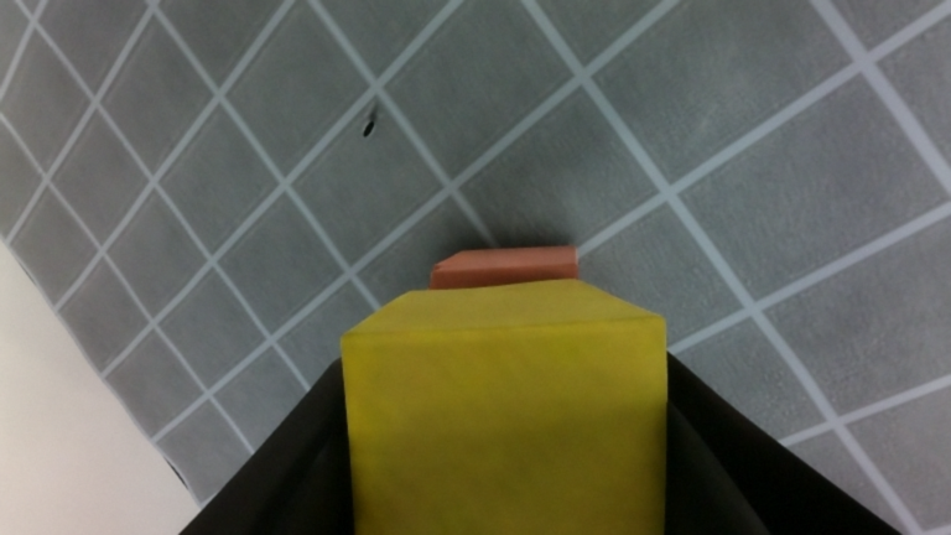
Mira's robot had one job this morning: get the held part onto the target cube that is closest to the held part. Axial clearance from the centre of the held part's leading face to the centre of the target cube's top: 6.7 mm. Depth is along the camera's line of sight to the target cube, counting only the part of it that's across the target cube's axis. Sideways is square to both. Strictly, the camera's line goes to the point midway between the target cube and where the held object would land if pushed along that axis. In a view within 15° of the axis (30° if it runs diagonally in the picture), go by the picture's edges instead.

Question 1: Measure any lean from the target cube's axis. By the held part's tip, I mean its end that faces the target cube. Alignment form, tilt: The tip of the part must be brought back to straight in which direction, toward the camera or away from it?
The tip must be brought back 12° toward the camera.
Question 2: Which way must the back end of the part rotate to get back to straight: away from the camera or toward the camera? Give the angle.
Away from the camera, 12°
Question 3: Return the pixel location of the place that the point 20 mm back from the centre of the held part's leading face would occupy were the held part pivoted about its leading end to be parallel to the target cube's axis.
(468, 429)
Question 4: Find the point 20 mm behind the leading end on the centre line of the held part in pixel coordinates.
(498, 415)
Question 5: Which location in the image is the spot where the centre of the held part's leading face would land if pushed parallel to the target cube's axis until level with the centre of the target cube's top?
(501, 354)
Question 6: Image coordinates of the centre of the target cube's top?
(498, 345)
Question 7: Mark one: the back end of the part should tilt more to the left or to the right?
left
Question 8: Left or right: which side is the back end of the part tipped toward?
Right
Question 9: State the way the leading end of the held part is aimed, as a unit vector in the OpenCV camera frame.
[0.04, -0.06, 1.00]
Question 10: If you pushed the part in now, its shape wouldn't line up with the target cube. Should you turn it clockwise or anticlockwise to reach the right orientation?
Turn it anticlockwise.
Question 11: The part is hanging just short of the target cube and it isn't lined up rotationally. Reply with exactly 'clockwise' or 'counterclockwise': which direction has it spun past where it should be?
clockwise
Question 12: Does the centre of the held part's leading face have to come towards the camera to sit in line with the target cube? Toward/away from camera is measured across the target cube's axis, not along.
yes
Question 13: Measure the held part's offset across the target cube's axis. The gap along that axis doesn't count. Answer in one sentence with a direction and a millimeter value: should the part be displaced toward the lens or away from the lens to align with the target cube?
It should be displaced 1.7 mm toward the lens.
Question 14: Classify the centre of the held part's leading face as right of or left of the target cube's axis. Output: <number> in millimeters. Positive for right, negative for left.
1.3
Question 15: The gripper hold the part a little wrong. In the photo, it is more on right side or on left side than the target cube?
Right side
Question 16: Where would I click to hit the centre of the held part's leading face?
(495, 368)
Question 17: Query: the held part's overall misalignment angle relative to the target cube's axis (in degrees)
15
